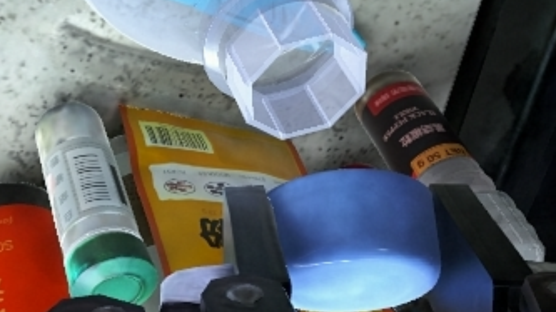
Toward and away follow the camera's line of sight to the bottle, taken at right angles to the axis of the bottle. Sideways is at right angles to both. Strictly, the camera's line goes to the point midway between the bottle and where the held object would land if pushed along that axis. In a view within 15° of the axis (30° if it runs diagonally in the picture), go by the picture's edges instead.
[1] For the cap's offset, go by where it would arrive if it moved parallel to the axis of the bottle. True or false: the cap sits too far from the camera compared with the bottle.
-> True

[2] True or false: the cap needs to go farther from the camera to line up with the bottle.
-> False

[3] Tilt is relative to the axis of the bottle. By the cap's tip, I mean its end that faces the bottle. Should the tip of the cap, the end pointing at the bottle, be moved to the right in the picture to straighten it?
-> No

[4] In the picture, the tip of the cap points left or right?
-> right

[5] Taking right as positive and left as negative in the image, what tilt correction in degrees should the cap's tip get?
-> -20.6°

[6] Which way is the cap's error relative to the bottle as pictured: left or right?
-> Left

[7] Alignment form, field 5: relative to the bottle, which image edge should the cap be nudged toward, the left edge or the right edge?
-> Right edge

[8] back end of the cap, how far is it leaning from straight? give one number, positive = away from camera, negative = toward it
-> +10.7°

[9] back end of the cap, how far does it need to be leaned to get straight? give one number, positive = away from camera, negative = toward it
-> -10.7°
